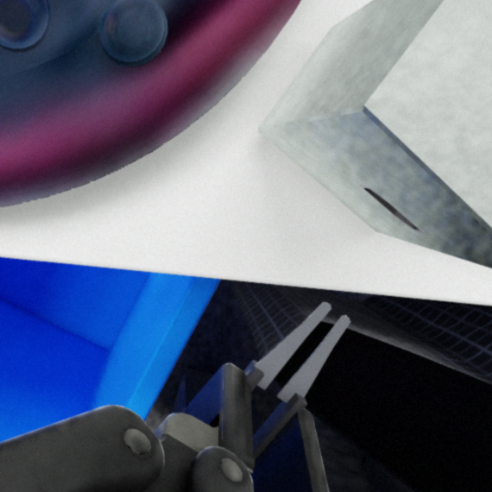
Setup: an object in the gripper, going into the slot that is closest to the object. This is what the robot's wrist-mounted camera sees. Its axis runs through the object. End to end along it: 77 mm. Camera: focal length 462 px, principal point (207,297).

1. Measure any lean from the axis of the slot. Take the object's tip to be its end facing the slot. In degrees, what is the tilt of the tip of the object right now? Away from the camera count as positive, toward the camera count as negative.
-3.8°

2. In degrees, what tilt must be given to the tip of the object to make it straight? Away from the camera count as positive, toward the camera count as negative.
+3.8°

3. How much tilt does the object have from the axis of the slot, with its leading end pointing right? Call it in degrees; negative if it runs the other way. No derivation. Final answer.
+0.1

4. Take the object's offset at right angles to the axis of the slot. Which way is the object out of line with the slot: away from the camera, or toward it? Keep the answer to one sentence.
It is out of line toward the camera.

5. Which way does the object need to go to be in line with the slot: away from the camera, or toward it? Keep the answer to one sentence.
It needs to go away from the camera.
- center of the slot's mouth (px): (391,209)
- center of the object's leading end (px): (338,310)
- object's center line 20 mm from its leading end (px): (289,370)
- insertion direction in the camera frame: [0.60, -0.79, -0.15]
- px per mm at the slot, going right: 4.1
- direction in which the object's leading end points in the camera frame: [0.58, -0.79, -0.21]
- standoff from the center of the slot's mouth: 27.8 mm
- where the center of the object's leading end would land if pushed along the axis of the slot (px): (411,219)
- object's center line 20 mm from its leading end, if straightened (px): (288,371)
